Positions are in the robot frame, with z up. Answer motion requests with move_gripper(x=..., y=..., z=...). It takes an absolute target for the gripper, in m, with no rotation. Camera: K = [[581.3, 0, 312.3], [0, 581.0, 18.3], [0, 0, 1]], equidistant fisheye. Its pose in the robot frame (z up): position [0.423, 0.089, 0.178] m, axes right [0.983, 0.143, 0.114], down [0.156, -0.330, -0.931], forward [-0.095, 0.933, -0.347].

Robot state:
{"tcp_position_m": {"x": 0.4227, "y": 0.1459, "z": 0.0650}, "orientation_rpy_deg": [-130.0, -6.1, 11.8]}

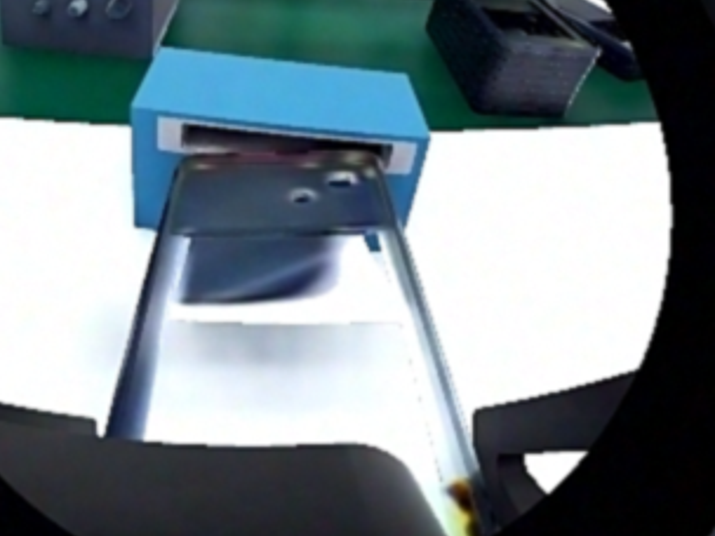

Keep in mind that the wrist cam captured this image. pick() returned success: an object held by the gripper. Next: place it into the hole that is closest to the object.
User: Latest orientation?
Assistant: [-130.0, -6.1, 11.8]
